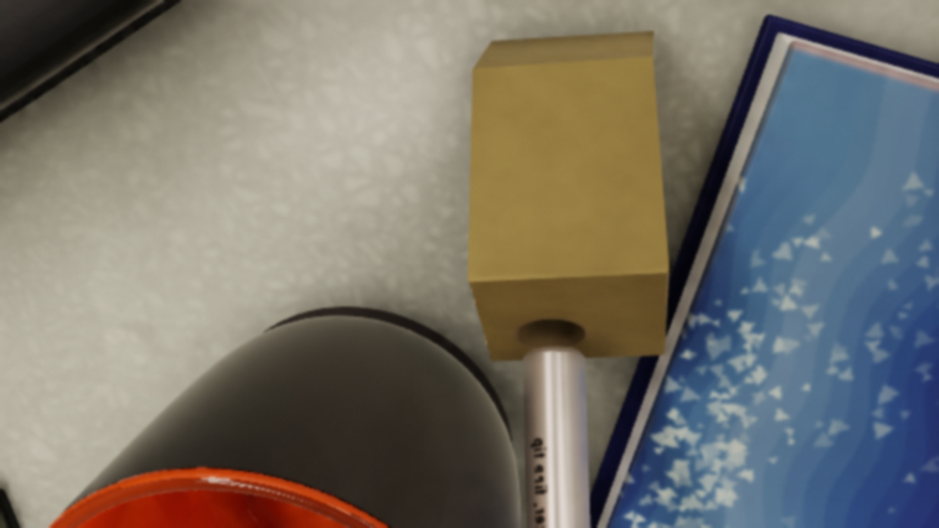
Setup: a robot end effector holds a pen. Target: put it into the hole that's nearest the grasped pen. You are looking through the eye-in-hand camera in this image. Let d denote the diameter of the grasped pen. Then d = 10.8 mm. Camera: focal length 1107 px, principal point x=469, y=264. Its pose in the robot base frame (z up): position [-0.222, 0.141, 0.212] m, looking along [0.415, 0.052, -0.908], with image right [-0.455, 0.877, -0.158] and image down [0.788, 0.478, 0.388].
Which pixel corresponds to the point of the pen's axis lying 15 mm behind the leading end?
x=555, y=437
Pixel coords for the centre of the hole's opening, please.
x=551, y=334
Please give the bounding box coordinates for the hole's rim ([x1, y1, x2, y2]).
[516, 319, 585, 348]
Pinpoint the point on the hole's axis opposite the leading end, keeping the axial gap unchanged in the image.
x=551, y=352
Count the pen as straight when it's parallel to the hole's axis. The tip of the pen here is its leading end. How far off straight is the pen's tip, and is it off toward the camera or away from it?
10°, toward the camera
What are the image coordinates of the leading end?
x=553, y=352
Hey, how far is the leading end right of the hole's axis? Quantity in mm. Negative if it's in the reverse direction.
0.4
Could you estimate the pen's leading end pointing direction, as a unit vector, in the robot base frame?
[-0.61, -0.44, -0.66]
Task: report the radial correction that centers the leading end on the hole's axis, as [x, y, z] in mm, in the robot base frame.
[0.0, -0.5, 0.2]
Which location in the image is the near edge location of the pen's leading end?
x=553, y=345
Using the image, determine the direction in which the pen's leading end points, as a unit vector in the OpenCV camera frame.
[0.00, -0.95, 0.32]
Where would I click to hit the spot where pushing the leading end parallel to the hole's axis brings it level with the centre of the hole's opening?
x=553, y=335
